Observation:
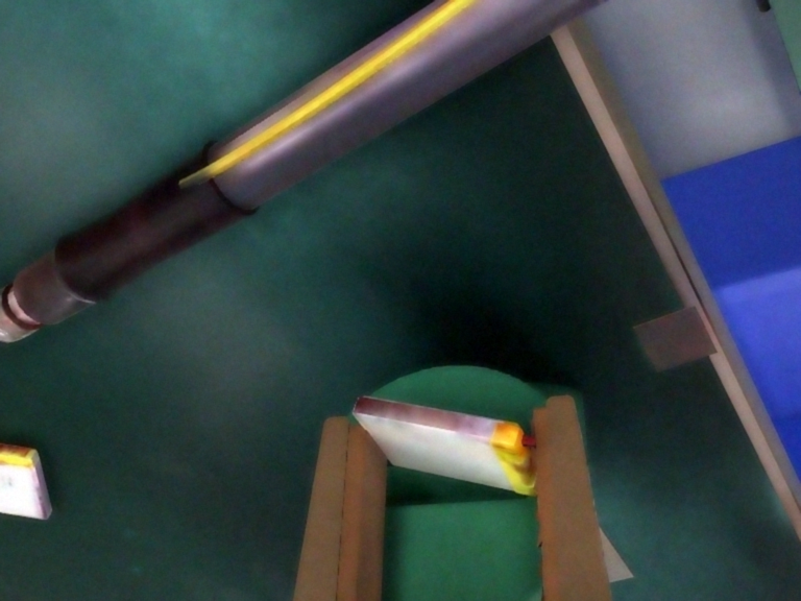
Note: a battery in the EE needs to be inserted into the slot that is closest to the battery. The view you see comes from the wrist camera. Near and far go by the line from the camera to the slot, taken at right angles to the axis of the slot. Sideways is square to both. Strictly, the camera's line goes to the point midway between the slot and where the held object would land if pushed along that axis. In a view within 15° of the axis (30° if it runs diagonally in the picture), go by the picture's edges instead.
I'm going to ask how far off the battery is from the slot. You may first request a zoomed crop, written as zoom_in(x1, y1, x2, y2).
zoom_in(250, 221, 630, 601)
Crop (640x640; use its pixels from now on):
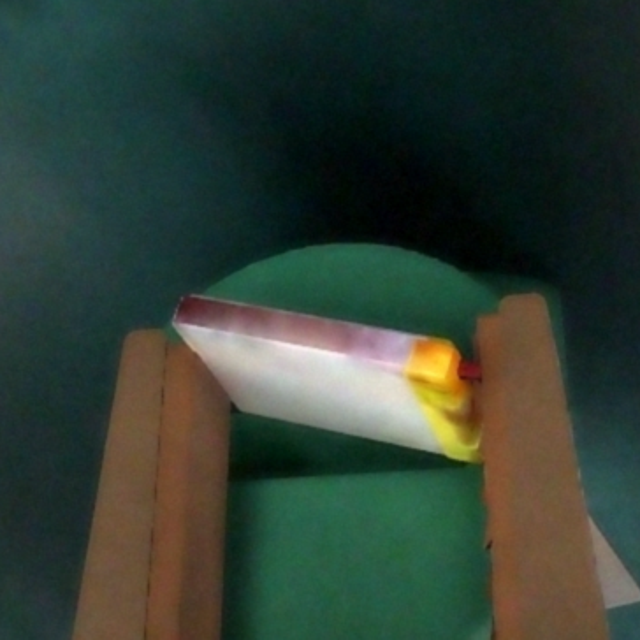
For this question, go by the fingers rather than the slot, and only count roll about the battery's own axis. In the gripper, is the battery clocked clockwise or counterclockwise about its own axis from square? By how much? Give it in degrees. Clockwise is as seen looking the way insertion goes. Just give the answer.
clockwise, 16.5 degrees
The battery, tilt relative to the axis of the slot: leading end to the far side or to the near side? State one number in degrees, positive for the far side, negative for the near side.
-0.6
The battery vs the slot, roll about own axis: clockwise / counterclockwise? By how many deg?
clockwise, 17.2 degrees
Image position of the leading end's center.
[361, 422]
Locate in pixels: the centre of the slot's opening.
[324, 441]
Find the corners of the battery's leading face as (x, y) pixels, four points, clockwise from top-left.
[248, 380], [496, 431], [486, 469], [235, 415]
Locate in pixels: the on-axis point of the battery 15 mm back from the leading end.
[329, 354]
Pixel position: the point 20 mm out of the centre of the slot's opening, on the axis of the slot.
[279, 349]
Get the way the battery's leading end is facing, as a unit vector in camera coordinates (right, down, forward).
[0.26, 0.59, 0.76]
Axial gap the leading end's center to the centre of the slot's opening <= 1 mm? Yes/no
yes
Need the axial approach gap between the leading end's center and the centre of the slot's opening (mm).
0.5 mm
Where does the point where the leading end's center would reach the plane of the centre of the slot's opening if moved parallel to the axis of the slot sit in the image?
[362, 424]
